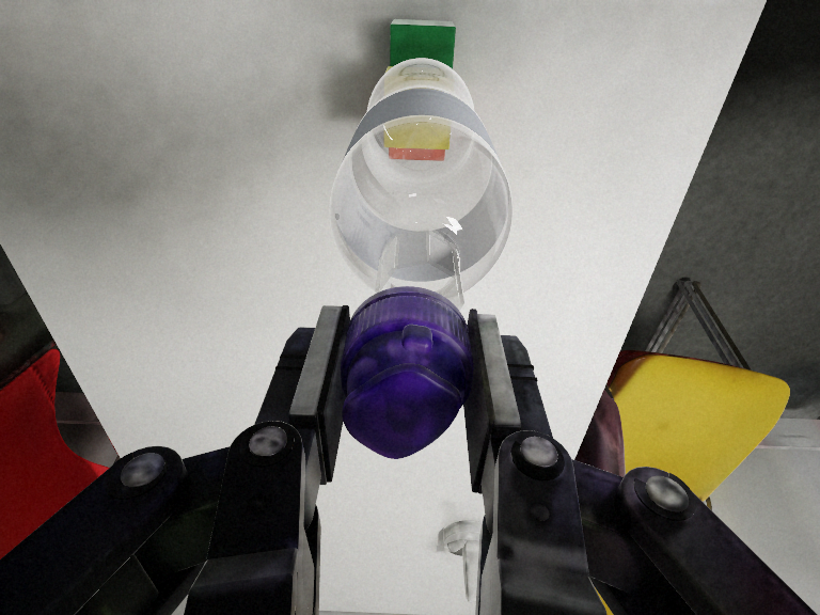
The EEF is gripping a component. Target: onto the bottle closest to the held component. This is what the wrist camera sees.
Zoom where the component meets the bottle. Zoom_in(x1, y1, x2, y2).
zoom_in(280, 160, 590, 470)
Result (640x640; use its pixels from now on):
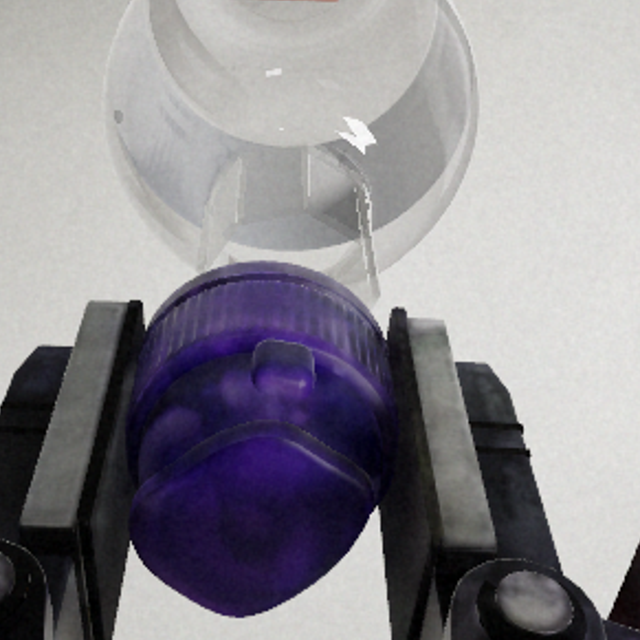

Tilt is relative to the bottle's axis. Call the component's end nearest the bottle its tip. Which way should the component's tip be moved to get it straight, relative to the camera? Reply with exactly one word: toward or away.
toward

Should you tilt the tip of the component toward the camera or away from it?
toward

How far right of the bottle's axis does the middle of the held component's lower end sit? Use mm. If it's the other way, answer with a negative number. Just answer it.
-3

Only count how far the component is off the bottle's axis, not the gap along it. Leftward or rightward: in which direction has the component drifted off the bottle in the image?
Leftward

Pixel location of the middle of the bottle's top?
(288, 285)

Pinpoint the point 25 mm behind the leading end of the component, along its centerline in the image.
(257, 508)

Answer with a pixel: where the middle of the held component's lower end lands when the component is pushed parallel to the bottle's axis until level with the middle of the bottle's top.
(267, 286)

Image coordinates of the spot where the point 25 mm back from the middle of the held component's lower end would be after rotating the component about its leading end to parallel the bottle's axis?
(258, 531)

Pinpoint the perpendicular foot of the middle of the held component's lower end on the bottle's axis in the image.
(288, 374)
